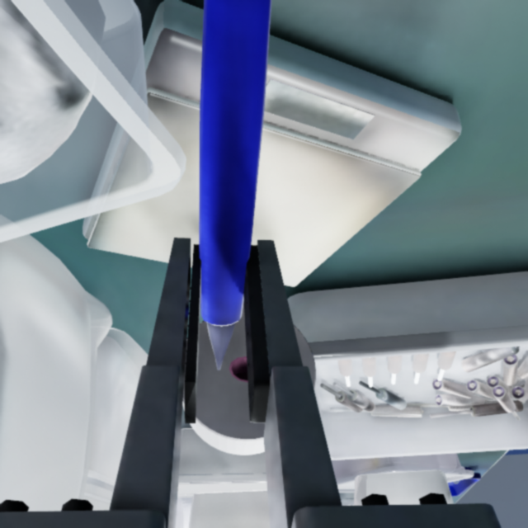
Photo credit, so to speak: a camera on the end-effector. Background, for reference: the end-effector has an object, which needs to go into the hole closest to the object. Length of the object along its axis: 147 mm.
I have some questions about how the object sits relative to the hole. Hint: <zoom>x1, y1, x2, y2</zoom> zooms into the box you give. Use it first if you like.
<zoom>150, 330, 310, 490</zoom>
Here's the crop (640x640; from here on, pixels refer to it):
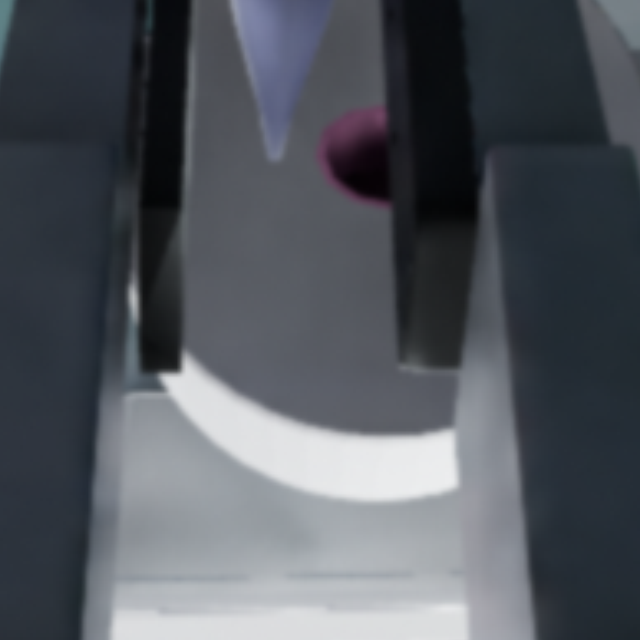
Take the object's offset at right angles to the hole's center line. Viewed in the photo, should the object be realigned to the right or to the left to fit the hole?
Right
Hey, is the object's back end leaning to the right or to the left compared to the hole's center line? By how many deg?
1.1° right
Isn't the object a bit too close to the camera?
Yes
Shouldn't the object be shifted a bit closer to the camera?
No
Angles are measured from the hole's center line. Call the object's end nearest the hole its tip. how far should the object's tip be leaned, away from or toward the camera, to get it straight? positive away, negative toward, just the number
+14.5°
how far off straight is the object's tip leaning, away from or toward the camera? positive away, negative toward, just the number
-14.5°
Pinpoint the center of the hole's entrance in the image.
(387, 157)
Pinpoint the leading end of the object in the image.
(274, 159)
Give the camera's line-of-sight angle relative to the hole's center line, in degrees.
18.4
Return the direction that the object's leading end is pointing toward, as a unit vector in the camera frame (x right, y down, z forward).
[-0.09, 0.68, 0.72]
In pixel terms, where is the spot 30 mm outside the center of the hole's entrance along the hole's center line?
(402, 26)
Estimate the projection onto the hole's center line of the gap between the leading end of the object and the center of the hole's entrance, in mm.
20.9
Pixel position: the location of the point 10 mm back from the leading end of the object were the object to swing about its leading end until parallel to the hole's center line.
(273, 114)
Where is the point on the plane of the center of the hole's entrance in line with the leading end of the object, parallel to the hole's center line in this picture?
(275, 238)
